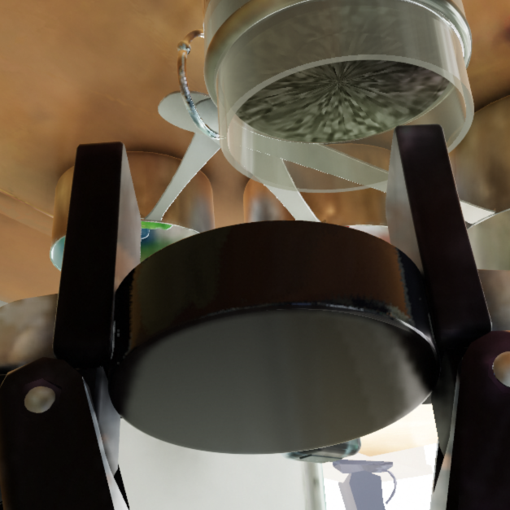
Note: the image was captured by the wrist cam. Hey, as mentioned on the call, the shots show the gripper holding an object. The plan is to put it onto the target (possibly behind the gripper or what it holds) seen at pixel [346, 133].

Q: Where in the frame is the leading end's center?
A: (268, 312)
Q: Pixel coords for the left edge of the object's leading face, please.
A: (115, 329)
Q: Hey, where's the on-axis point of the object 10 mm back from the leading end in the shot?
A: (274, 376)
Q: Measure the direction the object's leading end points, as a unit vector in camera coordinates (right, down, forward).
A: [-0.06, -0.79, 0.61]
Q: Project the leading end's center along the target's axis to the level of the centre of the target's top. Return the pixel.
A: (255, 140)
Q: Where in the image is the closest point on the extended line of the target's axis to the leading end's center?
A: (369, 304)
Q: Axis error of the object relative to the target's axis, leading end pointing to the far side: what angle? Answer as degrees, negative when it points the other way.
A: 10
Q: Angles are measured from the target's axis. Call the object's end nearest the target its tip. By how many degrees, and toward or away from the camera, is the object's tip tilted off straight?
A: 10 degrees, away from the camera.
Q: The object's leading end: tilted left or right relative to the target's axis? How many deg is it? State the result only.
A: Left, 1°
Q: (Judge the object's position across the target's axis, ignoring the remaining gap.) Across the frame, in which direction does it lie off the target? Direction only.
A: left
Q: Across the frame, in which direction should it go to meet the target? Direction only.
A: right
